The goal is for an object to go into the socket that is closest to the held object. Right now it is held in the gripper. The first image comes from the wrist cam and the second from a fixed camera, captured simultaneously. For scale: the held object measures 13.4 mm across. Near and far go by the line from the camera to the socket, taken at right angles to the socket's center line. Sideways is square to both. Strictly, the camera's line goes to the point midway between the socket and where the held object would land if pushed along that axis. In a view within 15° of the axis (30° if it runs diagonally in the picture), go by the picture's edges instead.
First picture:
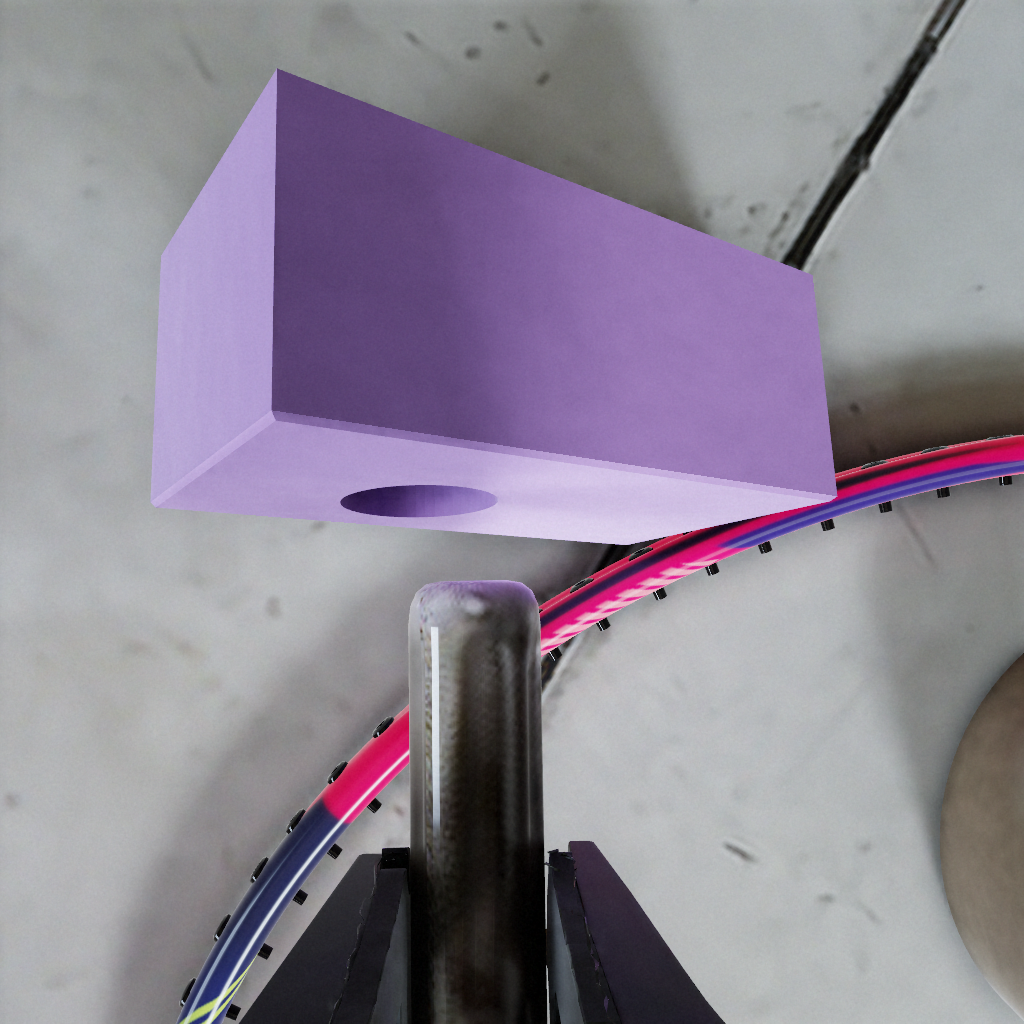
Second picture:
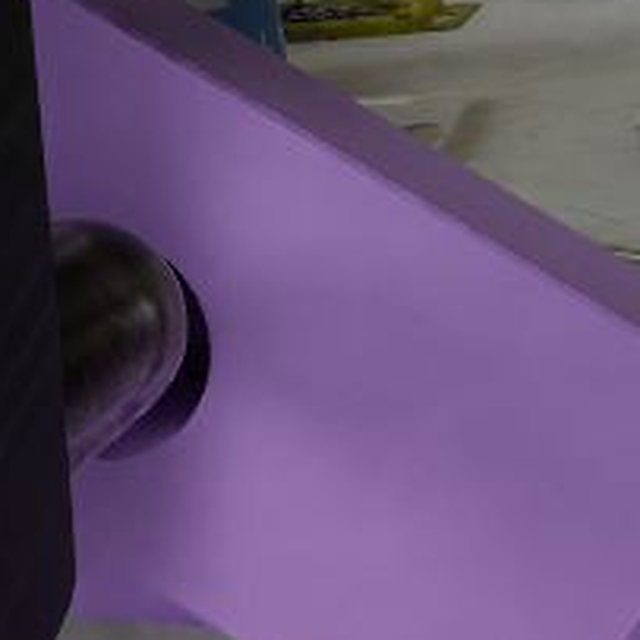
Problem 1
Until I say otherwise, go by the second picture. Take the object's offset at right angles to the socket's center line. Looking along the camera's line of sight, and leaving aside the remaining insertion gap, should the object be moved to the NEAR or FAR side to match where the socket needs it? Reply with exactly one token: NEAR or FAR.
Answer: FAR
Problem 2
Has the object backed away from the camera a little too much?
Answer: No
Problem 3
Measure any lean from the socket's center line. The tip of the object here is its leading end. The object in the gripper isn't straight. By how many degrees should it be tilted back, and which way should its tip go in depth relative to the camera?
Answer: 3°, tip away from the camera
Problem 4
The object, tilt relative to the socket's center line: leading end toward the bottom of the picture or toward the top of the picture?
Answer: up
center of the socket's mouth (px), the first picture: [420, 502]
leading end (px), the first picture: [474, 580]
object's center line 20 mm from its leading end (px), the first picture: [476, 780]
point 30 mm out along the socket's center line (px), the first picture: [425, 789]
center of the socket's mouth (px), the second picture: [99, 347]
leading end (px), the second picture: [106, 306]
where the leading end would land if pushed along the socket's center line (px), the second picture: [166, 283]
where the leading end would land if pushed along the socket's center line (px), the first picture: [471, 492]
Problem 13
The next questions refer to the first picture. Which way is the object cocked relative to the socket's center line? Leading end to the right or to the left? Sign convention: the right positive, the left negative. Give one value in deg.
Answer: +1
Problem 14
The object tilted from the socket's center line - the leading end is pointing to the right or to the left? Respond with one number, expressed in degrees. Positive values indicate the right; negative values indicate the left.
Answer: +1
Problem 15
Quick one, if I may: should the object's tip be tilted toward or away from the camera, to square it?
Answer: Away
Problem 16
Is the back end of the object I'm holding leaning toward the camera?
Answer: No.
